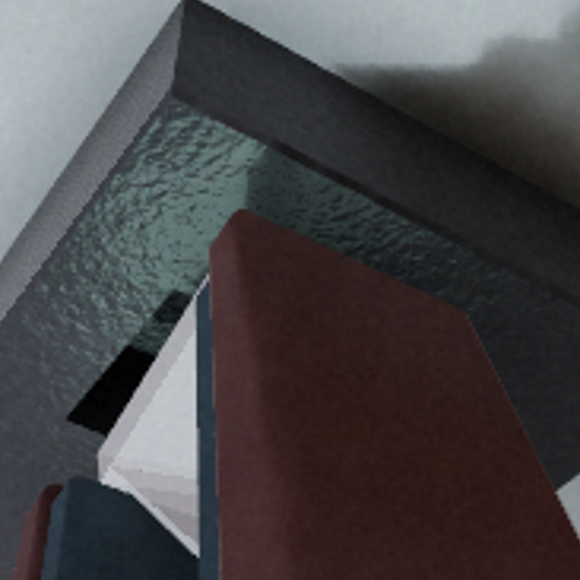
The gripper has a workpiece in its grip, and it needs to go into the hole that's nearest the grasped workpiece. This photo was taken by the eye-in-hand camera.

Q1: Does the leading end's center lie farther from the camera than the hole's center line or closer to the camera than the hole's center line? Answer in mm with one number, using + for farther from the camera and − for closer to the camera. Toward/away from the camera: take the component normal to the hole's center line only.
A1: -11.2
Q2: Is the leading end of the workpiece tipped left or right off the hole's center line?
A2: left
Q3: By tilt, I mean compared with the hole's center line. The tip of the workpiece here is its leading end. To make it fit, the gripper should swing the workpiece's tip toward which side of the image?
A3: Right
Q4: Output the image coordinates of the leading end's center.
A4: [268, 388]
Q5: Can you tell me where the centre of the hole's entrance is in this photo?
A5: [219, 401]
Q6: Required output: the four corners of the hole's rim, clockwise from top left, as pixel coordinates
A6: [174, 288], [379, 382], [257, 496], [64, 419]
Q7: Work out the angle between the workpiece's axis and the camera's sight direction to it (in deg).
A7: 52 deg
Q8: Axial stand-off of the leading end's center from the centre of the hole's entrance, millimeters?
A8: 7.1 mm
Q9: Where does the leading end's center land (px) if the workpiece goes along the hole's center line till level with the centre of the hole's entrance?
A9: [268, 322]
